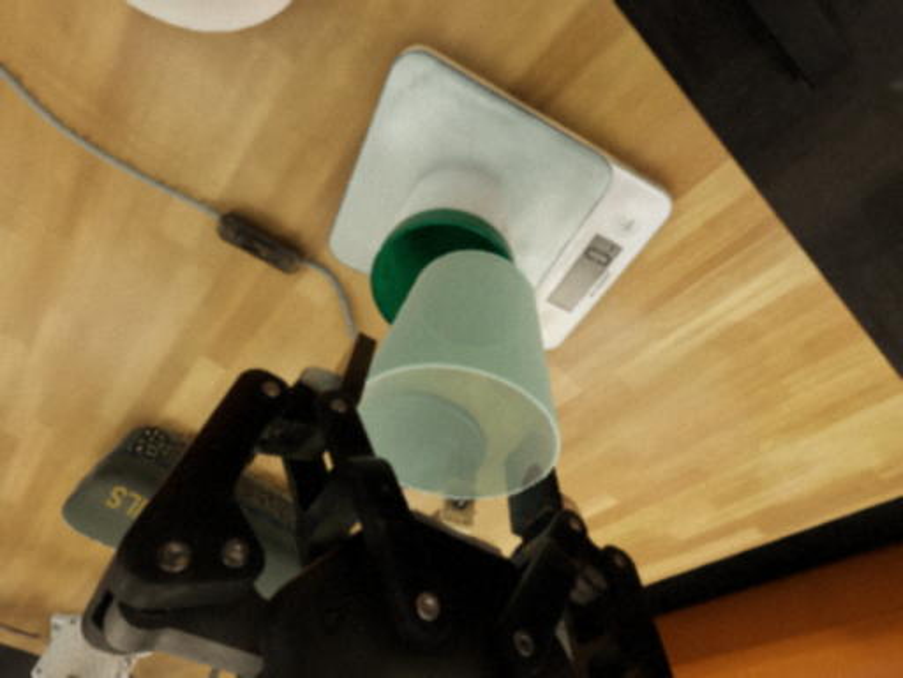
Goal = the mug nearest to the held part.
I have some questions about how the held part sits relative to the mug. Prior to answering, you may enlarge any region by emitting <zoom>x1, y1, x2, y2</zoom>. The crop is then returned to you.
<zoom>220, 110, 630, 520</zoom>
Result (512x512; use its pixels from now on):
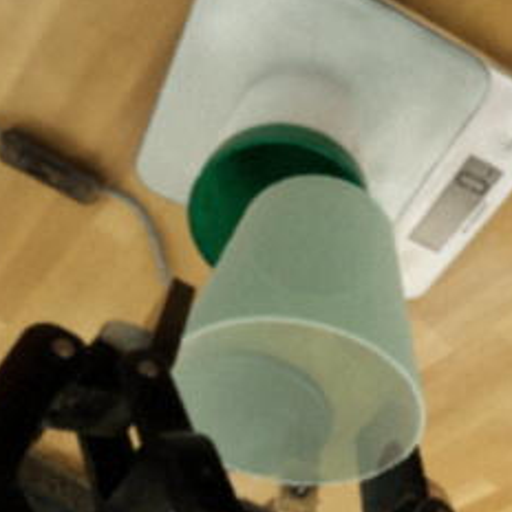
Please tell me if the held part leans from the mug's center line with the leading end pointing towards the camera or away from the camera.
towards
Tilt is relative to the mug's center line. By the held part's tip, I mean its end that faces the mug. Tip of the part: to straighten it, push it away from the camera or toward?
Away
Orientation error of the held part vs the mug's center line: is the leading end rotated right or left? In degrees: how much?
right, 3 degrees
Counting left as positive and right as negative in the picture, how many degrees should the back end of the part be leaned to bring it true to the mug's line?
-3°
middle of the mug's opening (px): [279, 226]
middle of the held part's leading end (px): [317, 239]
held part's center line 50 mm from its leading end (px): [300, 332]
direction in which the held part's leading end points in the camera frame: [0.14, -0.66, 0.74]
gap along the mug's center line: 9 mm
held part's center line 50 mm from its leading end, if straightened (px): [309, 324]
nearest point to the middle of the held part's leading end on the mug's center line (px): [276, 238]
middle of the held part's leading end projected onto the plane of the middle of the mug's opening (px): [318, 227]
